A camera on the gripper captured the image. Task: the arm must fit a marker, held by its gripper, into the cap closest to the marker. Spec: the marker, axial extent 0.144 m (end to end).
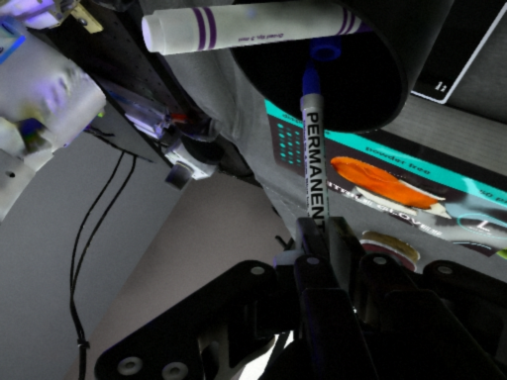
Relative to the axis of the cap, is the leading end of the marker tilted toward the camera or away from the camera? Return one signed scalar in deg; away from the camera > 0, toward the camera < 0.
6
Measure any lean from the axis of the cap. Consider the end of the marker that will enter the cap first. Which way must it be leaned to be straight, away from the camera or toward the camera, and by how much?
Toward the camera, 6°
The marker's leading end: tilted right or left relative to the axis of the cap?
Left
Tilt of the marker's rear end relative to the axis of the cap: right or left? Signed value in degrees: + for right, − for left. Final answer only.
5
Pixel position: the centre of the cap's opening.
(324, 53)
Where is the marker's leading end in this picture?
(309, 59)
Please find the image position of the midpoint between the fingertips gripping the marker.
(319, 237)
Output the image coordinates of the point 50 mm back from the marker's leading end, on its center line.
(314, 150)
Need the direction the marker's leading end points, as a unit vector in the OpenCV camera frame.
[0.00, -0.96, 0.29]
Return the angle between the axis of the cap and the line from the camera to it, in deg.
60 degrees
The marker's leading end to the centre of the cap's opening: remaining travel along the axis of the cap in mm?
3.3 mm
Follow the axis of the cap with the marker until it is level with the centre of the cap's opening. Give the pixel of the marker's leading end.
(310, 53)
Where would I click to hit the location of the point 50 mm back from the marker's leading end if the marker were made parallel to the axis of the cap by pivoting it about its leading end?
(304, 154)
